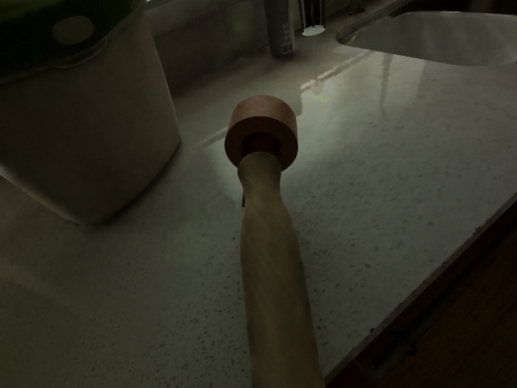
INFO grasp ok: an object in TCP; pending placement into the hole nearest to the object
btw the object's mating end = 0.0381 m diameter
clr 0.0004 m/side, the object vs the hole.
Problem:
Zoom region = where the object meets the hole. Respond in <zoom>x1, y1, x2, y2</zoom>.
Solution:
<zoom>140, 90, 400, 350</zoom>
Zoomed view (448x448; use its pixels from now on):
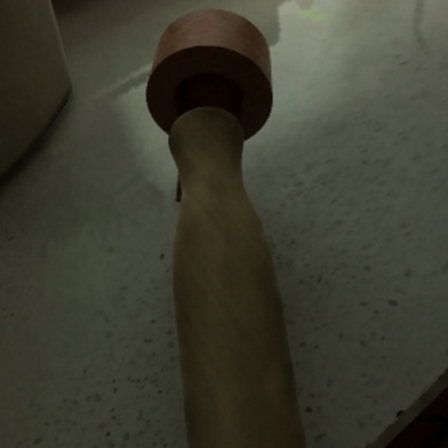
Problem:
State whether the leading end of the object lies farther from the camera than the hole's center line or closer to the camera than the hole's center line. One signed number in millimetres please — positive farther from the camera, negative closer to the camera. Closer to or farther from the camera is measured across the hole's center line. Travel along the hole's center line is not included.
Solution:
2.4
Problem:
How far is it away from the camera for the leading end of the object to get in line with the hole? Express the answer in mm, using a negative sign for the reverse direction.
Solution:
-2.4
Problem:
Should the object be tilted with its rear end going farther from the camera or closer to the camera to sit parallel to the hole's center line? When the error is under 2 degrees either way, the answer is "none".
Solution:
Farther
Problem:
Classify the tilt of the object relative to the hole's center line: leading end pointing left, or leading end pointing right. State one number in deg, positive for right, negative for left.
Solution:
-8.5
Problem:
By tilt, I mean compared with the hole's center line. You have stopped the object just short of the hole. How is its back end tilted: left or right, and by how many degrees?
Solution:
Right, 8.5°
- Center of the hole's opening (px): [208, 103]
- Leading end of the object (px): [205, 132]
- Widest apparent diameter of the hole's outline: 72 px
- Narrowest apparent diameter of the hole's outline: 58 px
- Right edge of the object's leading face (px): [238, 133]
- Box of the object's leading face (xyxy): [171, 104, 238, 157]
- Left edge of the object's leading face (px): [171, 132]
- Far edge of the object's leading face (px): [202, 157]
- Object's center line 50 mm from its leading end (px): [214, 206]
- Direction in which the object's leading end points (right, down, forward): [-0.08, -0.71, 0.70]
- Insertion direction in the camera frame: [0.07, -0.73, 0.68]
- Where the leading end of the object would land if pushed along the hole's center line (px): [208, 106]
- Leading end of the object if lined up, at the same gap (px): [205, 129]
